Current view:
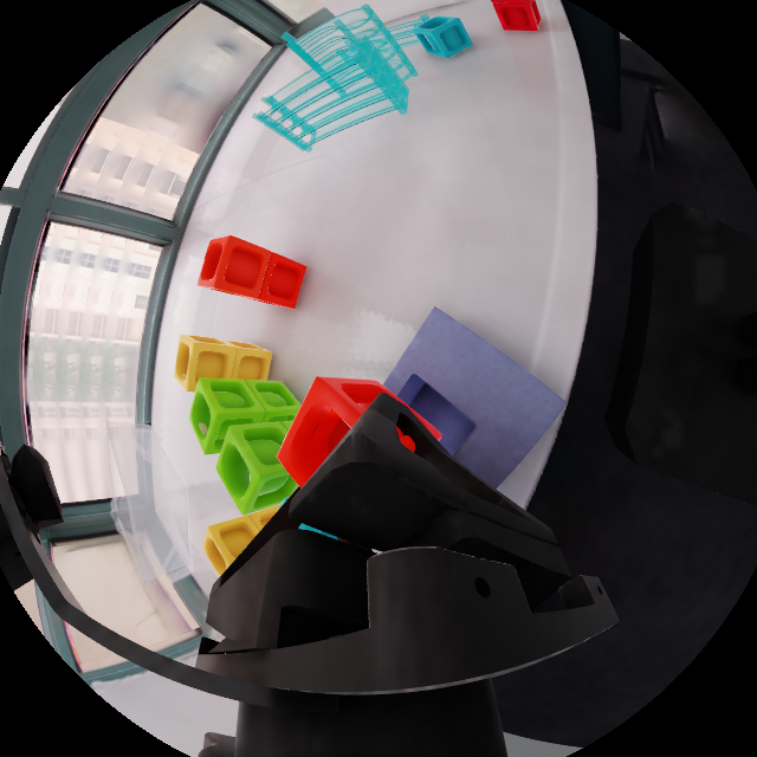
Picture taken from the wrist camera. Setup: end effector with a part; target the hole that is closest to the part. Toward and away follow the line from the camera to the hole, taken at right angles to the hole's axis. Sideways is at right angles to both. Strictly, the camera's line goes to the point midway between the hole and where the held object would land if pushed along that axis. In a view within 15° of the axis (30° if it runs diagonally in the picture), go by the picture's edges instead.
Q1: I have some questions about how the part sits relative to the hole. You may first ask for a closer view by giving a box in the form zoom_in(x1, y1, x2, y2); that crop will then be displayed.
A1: zoom_in(260, 320, 510, 570)
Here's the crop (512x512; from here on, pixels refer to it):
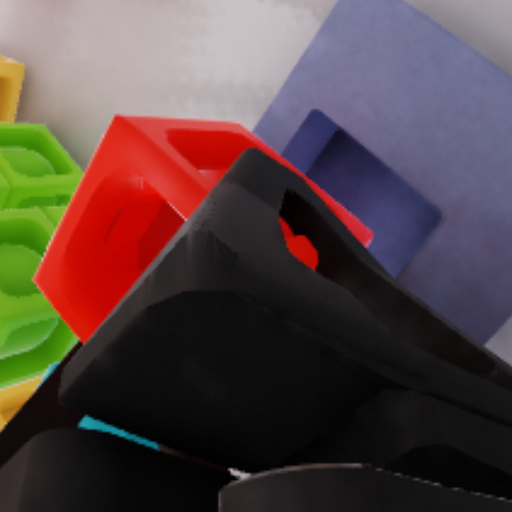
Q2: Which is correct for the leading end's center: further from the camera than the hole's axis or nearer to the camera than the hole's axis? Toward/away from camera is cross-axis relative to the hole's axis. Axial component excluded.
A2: Further
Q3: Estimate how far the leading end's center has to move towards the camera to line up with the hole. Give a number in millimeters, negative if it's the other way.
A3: 8.6
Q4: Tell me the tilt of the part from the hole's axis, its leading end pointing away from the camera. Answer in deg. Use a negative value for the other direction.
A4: 1
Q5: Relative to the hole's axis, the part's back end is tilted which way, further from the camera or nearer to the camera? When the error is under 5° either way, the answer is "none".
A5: none
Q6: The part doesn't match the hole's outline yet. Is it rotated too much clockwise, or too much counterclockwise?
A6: It's rotated too much counterclockwise.
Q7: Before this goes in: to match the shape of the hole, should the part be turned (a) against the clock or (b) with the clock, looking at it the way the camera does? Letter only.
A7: b
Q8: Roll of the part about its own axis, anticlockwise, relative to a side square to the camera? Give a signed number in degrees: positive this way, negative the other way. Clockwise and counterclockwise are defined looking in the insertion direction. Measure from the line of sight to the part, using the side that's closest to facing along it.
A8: 35
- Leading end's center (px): [255, 246]
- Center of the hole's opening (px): [327, 225]
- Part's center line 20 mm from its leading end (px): [208, 259]
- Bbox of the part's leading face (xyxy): [156, 118, 378, 368]
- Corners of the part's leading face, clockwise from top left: [238, 118], [378, 233], [273, 368], [156, 253]
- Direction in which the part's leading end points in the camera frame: [0.52, 0.04, 0.86]
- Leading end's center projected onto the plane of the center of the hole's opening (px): [300, 233]
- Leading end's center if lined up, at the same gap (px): [286, 237]
